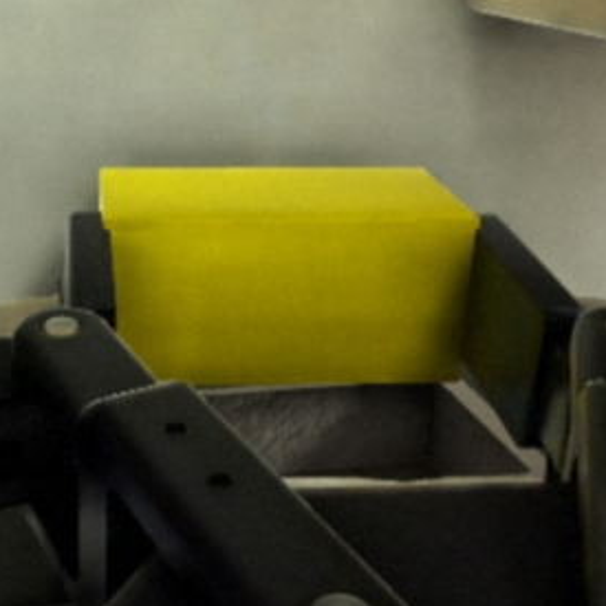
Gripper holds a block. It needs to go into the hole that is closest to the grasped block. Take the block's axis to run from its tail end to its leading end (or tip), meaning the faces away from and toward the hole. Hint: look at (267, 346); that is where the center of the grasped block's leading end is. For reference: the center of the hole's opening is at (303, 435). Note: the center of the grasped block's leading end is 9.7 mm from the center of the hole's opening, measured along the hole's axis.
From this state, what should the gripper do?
Turn the block 7° counterclockwise, as seen from its tail end. Shift the block 7.0 mm right and 13.1 mm closer to the camera. Then slide it straight in.
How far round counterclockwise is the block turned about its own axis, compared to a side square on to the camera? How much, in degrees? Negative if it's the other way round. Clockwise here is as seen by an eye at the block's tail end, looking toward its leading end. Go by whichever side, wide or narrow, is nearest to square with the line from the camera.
12
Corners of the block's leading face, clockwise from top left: (98, 314), (406, 311), (460, 384), (102, 388)
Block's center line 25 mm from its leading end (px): (275, 214)
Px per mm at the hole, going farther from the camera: 2.9
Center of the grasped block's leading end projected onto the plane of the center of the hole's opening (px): (265, 396)
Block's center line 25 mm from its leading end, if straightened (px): (274, 212)
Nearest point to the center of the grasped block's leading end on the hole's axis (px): (306, 382)
